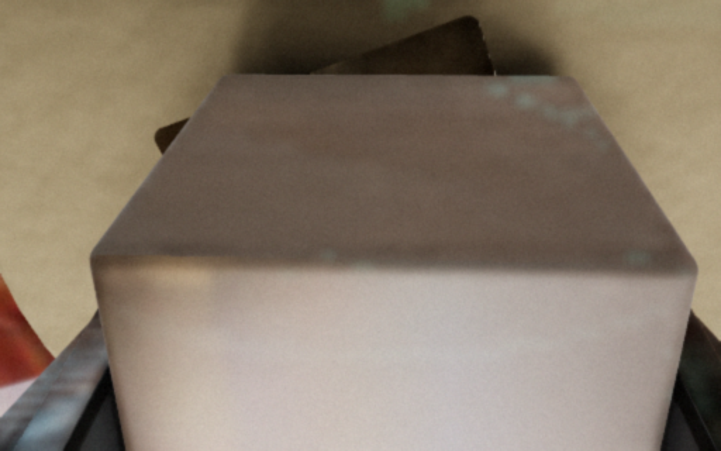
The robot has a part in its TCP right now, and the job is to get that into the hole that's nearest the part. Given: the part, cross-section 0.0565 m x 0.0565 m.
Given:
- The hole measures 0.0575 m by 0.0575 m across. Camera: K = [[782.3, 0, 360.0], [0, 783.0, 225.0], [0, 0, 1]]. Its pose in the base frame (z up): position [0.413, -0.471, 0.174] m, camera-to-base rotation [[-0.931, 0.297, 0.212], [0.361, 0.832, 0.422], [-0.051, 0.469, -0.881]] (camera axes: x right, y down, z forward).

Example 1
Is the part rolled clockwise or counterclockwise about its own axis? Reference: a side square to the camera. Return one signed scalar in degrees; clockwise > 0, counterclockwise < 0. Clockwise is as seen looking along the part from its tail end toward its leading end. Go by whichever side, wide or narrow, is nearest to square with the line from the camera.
-1
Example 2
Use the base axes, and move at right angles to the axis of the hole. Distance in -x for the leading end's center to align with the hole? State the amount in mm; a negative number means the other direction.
-4.4
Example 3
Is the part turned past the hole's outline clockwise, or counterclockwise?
clockwise
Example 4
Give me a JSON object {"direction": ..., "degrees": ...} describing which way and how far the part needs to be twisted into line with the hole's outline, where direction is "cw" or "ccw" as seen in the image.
{"direction": "ccw", "degrees": 21}
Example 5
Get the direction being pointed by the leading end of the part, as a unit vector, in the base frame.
[0.00, 0.02, -1.00]
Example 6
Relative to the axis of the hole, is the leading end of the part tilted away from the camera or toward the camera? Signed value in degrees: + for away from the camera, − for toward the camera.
+1
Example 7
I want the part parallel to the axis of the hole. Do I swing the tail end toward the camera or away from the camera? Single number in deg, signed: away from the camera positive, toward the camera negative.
+1
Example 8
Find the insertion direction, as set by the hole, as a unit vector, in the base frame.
[0.00, 0.00, -1.00]
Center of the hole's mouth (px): (368, 222)
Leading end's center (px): (394, 231)
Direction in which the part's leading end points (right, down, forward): [0.05, -0.46, 0.89]
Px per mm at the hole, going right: 5.6
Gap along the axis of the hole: 3.4 mm
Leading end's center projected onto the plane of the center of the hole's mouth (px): (394, 222)
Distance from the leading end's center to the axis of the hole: 4.7 mm
